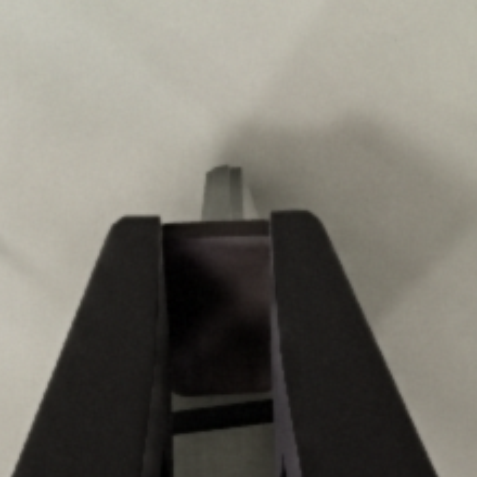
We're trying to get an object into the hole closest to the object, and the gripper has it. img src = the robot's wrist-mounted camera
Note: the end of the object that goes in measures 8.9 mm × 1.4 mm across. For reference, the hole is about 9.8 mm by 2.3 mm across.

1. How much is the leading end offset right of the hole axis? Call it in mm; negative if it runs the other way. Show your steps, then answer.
Leading end at (224, 388), hole at (214, 418)
Gap along the axis ≈ 3.7 mm
Pushed straight in, it lands at (235, 416)
Its miss has a component of 20.1 px right
Scale that way ≈ 12.57 px/mm
Offset = 20.1 / 12.57 = 1.6 mm
Final answer: 1.6
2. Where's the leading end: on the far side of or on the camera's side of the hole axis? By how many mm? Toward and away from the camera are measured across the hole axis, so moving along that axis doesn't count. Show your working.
Leading end at (224, 388), hole at (214, 418)
Gap along the axis ≈ 3.7 mm
Pushed straight in, it lands at (235, 416)
Its miss has a component of 6.8 px towards the camera
Scale that way ≈ 10.06 px/mm
Offset = 6.8 / 10.06 = 0.7 mm
Final answer: camera's side, 0.7 mm
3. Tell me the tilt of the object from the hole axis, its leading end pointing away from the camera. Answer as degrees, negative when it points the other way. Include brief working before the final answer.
Leading end at (224, 388)
20 mm back along its center line: (211, 230)
If it were straight, that would be at (153, 214)
The difference has a component of 32.1 px towards the camera
At about 10.03 px/mm, that's 32.1 / 10.03 = 3.2 mm
Its rear end leans asin(3.2 / 20) = 9° that way, so its leading end points away from the camera
Final answer: 9
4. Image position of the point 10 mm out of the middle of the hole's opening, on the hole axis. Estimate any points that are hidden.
(181, 338)
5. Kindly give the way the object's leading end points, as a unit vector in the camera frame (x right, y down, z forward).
[0.08, 0.71, 0.70]
